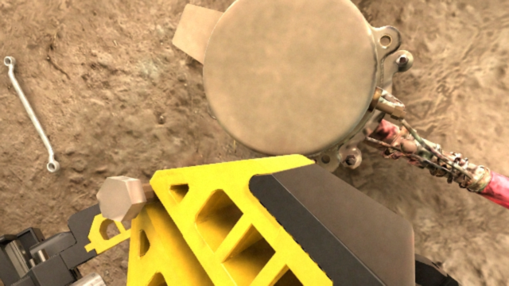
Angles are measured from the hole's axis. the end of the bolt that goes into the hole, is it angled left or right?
right
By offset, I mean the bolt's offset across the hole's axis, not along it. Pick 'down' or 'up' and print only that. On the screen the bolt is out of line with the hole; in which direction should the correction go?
up
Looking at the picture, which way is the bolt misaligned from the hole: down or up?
Down
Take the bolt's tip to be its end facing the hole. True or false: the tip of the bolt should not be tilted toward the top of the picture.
False
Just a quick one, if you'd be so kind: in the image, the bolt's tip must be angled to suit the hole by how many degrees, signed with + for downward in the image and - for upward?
-5.6°
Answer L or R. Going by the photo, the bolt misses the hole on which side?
L
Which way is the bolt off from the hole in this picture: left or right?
left
